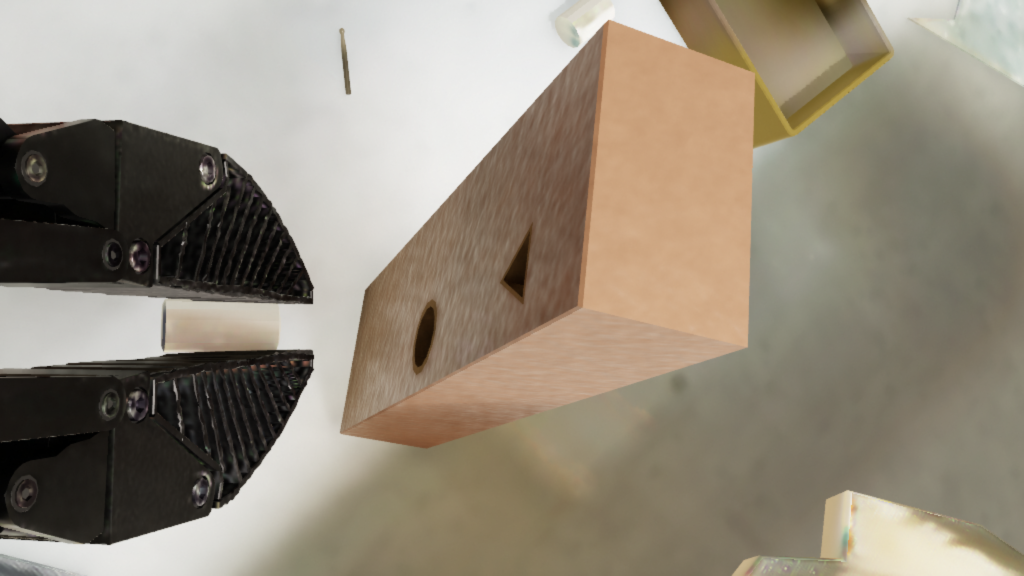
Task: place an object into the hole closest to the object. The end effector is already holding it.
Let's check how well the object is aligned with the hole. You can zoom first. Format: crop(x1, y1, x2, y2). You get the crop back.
crop(50, 130, 470, 550)
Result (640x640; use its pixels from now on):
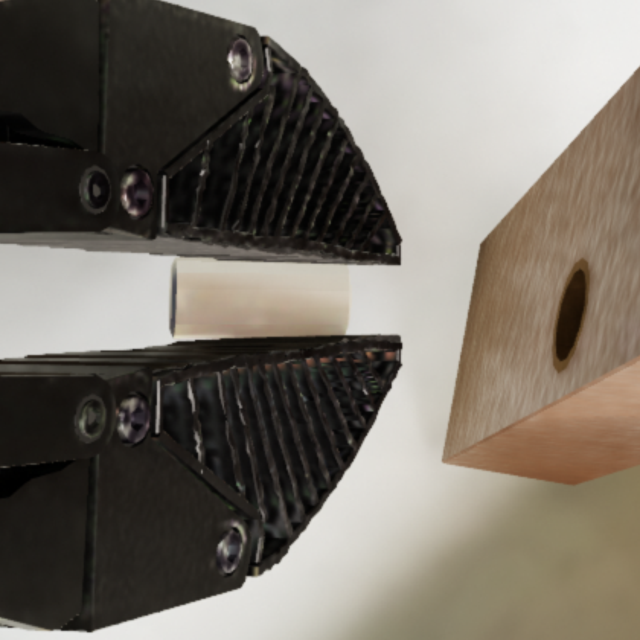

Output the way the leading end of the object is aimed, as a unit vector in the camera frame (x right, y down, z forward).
[0.91, 0.03, 0.42]

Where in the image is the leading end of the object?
(346, 299)

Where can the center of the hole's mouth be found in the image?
(570, 315)

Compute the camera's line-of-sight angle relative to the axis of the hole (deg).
75.8°

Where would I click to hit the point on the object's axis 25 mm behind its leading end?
(171, 298)

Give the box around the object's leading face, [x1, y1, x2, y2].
[339, 260, 352, 337]

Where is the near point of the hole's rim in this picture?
(582, 317)

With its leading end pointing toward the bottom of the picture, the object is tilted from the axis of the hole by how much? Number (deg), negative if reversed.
-11.4

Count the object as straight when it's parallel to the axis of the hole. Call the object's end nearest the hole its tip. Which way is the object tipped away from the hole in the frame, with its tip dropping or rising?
rising

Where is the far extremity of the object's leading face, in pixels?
(339, 298)

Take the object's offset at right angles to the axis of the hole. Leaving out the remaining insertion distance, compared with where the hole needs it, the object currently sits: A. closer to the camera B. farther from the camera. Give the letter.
B

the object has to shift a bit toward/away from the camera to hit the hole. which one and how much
toward, 11.9 mm

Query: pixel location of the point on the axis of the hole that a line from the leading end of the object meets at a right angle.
(360, 270)

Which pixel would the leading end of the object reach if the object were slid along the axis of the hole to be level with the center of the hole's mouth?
(546, 340)

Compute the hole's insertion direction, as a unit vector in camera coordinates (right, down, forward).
[0.92, 0.22, 0.33]

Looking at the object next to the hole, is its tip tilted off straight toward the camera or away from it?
Its tip is tilted off away from the camera.

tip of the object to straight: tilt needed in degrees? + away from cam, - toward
-4.9°
